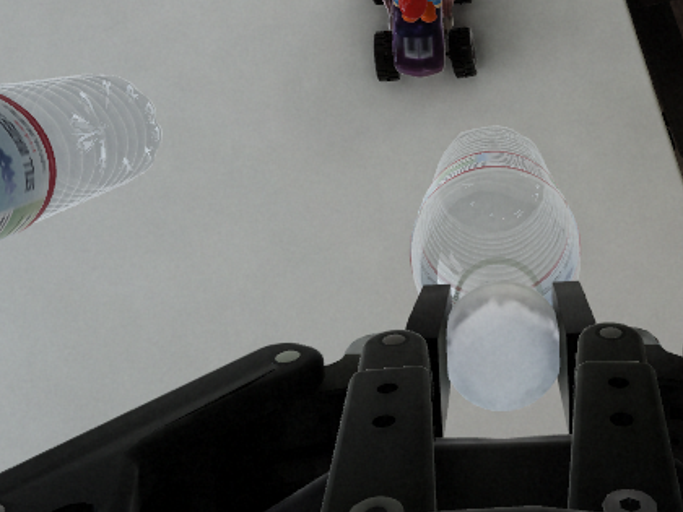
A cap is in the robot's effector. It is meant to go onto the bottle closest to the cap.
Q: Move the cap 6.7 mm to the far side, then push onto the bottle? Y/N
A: No. Swing the cap's tail end 3.9 degrees to the far side, pivoting on its leading end. Then make that move, and guide it straight on.
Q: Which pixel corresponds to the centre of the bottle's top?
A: [499, 316]
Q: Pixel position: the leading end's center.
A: [502, 336]
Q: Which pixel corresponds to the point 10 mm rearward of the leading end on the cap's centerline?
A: [503, 353]
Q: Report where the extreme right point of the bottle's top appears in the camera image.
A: [538, 313]
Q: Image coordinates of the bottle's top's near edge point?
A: [496, 278]
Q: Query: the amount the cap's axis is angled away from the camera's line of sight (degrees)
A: 22.0 degrees
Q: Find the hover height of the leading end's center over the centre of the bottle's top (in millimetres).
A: 26.5 mm
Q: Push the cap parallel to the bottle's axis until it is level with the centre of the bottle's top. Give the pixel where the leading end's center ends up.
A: [499, 294]
